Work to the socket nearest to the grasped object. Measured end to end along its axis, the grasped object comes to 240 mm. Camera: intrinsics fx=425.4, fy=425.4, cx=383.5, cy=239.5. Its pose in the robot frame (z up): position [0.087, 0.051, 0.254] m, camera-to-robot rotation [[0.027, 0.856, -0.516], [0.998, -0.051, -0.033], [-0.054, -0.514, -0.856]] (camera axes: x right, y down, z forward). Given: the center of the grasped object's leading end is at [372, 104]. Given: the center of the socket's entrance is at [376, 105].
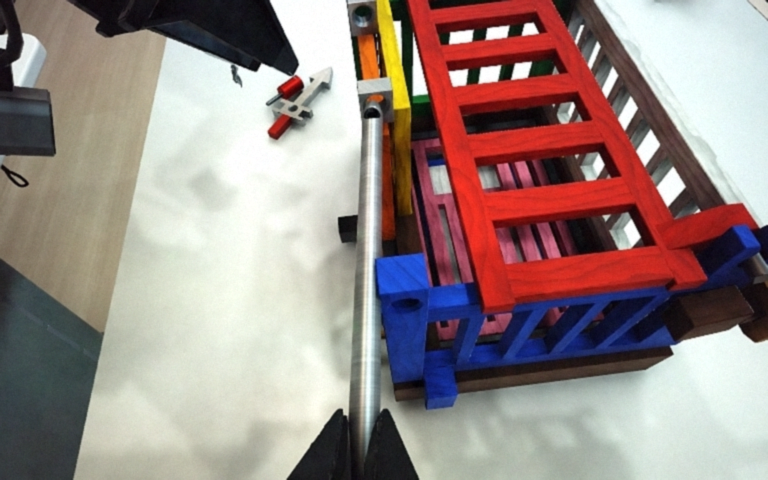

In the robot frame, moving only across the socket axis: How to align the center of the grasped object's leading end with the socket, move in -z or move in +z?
-z

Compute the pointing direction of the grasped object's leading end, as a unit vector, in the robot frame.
[-1.00, 0.03, -0.05]

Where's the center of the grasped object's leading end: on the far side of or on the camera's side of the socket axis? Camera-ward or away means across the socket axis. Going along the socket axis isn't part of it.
camera's side

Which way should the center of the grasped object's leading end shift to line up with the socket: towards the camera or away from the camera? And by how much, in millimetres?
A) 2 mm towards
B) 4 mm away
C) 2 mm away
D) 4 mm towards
C

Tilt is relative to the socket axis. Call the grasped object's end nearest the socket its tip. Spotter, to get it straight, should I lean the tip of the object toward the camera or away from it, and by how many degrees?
Toward the camera, 3°

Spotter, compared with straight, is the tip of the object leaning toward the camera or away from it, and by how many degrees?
Away from the camera, 3°

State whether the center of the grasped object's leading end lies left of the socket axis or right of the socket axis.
left

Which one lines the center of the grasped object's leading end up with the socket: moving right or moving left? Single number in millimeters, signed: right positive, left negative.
1

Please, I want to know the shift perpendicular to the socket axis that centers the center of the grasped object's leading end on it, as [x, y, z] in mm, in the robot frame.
[-0.1, 1.5, -1.9]

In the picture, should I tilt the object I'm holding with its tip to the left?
Yes

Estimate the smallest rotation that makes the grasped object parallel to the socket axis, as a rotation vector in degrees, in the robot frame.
[0, 2, 6]
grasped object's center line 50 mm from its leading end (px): [370, 200]
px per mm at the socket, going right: 2.4
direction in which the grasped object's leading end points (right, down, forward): [0.00, -0.83, 0.56]
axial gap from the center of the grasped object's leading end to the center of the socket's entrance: 1 mm
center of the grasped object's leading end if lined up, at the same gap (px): [376, 107]
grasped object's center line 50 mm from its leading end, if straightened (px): [386, 202]
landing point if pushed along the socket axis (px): [372, 102]
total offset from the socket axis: 2 mm
